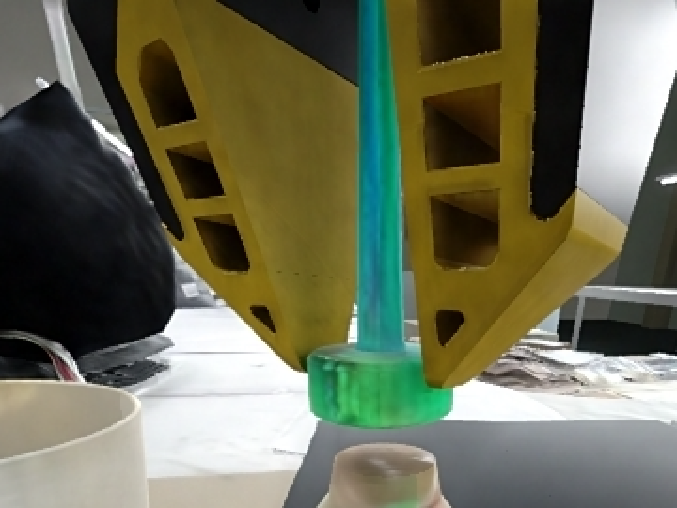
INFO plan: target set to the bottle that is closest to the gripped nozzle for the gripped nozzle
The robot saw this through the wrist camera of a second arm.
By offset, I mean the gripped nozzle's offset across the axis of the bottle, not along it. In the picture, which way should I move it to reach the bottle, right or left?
right
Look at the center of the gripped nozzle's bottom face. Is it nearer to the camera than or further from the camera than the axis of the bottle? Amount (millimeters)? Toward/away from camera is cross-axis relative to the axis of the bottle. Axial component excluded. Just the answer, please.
1.3 mm nearer
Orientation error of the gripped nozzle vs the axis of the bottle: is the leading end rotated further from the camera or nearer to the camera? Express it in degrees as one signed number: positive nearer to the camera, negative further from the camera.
-1
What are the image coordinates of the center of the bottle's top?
(385, 458)
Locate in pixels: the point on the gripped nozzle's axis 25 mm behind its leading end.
(379, 284)
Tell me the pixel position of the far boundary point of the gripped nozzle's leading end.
(382, 392)
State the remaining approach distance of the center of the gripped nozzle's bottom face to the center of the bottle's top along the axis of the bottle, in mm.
12.0 mm
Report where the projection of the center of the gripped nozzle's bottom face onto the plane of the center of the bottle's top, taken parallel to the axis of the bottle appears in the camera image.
(381, 460)
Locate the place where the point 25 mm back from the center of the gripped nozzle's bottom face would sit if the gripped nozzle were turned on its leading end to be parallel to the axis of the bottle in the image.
(382, 284)
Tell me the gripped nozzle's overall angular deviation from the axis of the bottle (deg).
2
